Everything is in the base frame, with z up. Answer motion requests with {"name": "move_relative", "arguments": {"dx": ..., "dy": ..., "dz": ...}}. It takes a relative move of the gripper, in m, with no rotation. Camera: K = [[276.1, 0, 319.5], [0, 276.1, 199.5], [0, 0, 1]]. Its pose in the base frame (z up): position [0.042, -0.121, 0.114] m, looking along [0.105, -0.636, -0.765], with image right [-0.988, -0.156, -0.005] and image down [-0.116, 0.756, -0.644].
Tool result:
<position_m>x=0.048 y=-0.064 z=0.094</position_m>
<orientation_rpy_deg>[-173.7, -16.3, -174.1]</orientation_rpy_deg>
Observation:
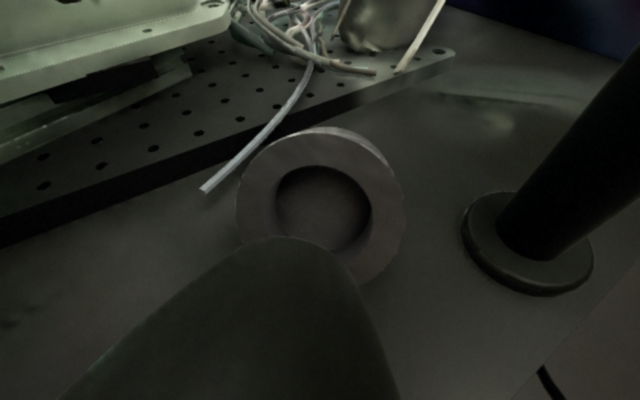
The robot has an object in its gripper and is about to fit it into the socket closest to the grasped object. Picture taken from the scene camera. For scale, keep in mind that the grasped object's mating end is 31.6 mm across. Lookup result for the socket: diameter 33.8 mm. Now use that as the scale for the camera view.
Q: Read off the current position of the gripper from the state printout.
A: x=0.048 y=-0.064 z=0.094
